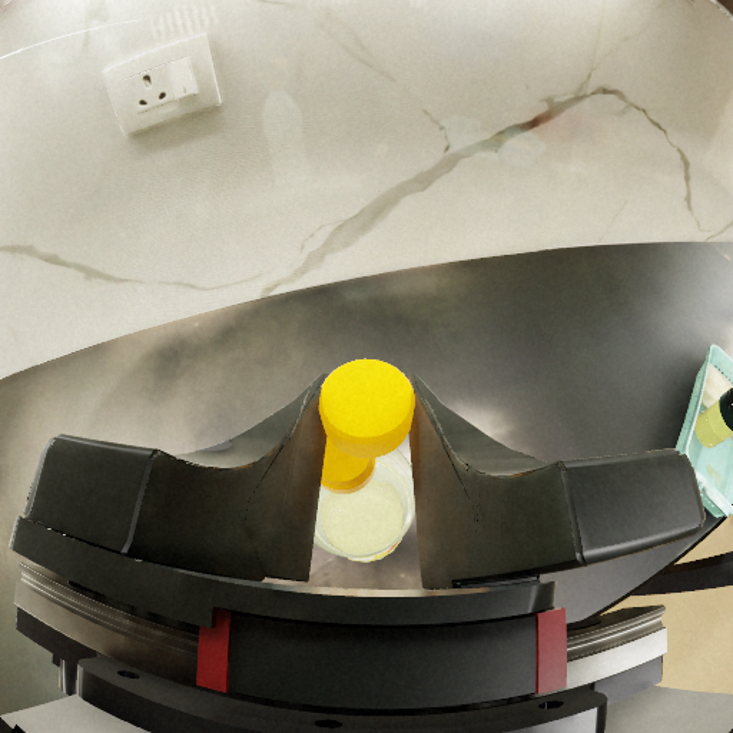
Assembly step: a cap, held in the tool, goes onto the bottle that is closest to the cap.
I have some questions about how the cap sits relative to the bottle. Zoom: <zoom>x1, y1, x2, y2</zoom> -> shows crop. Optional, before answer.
<zoom>280, 330, 480, 530</zoom>
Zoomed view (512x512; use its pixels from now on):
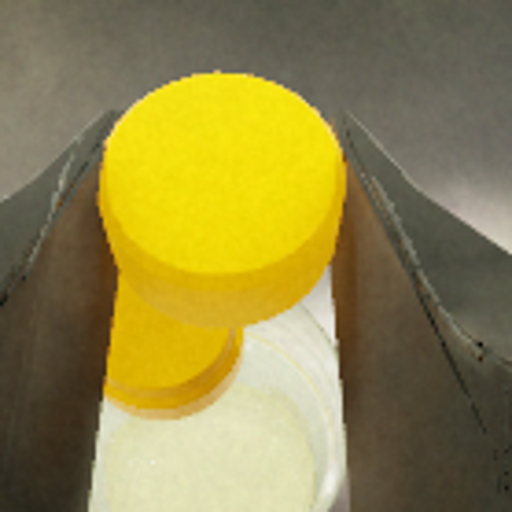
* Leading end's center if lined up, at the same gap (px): [132, 243]
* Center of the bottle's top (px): [154, 314]
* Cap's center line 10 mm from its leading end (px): [221, 189]
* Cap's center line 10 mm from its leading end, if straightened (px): [220, 192]
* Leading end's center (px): [223, 223]
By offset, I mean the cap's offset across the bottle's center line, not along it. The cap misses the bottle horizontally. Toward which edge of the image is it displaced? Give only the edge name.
right
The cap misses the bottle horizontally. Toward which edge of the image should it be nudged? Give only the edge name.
left
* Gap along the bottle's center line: 31.2 mm
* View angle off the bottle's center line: 20°
